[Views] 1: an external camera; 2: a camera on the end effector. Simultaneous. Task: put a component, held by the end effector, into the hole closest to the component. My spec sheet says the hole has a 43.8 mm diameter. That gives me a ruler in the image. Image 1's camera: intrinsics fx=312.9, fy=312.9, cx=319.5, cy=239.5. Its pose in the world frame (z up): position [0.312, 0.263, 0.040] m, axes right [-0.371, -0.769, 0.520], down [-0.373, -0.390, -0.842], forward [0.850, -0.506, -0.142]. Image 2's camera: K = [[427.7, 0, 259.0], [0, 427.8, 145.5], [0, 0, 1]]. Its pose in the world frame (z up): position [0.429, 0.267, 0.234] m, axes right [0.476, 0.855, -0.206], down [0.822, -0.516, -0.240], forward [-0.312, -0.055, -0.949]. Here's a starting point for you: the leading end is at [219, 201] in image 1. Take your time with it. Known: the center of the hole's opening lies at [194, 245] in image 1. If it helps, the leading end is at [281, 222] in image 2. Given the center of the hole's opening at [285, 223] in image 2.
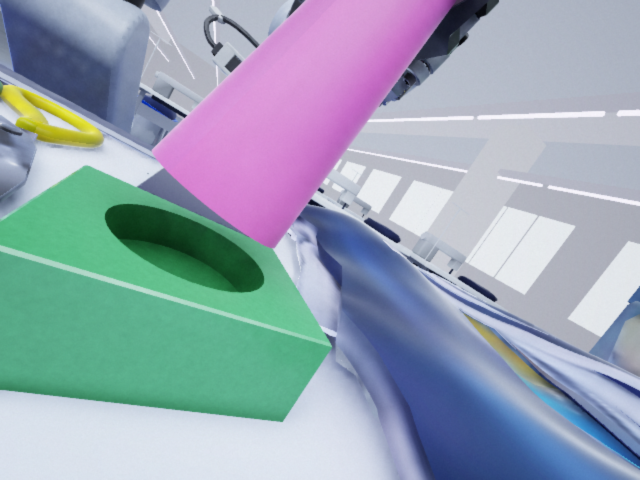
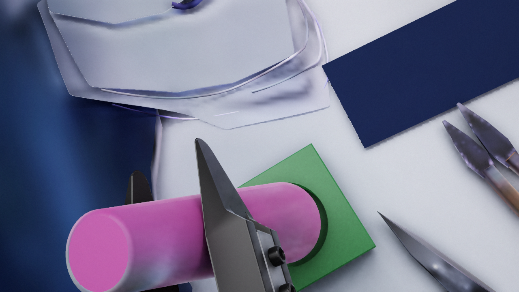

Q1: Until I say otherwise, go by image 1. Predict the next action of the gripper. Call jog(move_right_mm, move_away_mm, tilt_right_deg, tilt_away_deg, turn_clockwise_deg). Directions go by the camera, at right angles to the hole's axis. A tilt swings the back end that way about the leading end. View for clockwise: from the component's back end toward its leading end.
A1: jog(-0.1, -0.2, -11, -4, 0)

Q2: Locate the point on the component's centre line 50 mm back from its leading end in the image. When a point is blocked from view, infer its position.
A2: [339, 60]

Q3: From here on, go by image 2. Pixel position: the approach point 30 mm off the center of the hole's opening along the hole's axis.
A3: [275, 219]

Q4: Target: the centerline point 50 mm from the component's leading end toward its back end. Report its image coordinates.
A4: [240, 229]

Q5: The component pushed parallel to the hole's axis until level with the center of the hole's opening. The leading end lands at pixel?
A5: [285, 224]

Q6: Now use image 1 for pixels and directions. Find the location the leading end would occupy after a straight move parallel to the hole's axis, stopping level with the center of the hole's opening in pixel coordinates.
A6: [194, 245]
